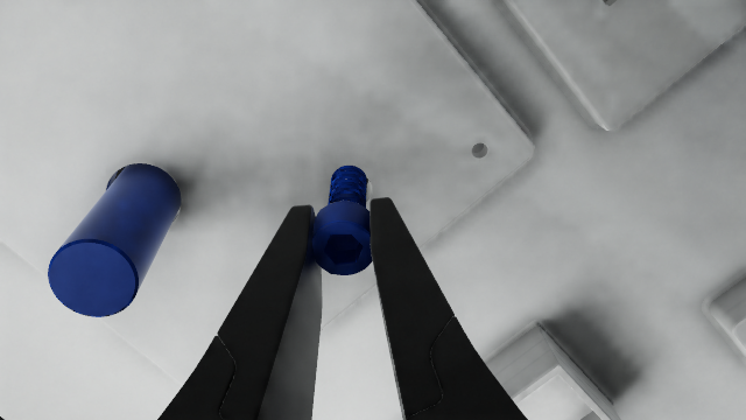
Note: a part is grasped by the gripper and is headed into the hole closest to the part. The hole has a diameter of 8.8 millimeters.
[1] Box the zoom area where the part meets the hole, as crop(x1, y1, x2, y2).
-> crop(260, 80, 430, 250)
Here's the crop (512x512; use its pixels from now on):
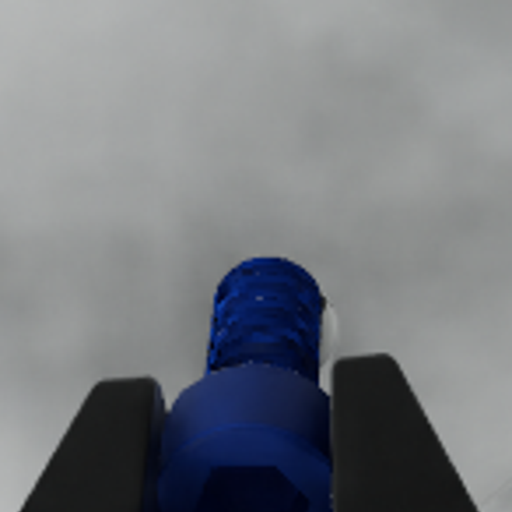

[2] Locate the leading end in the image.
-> [268, 301]

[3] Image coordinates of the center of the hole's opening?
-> [280, 332]

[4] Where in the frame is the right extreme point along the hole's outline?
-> [335, 324]

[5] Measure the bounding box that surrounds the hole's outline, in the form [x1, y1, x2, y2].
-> [225, 279, 335, 384]

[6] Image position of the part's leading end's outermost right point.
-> [322, 296]

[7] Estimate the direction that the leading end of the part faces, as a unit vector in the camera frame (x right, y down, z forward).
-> [0.01, -0.50, 0.86]

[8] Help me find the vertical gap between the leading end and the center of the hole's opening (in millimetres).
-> 10 mm

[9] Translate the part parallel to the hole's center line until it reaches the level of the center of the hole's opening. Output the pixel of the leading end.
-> [263, 258]

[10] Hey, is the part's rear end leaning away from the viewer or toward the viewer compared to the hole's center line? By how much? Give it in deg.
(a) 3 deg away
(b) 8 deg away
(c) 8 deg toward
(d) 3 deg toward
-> b

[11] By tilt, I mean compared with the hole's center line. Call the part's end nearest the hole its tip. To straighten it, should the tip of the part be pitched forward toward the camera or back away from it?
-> The tip should be pitched back away from the camera.

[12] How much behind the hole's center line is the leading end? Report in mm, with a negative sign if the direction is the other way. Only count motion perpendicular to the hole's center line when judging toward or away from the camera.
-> -6

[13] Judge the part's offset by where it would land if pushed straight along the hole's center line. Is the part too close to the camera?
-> Yes.

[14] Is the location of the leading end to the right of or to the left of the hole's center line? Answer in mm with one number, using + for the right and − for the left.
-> -1

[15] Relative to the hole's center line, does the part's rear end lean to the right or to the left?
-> Left

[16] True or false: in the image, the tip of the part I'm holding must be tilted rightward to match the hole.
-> False

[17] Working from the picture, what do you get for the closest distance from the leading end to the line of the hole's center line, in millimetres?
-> 6 mm
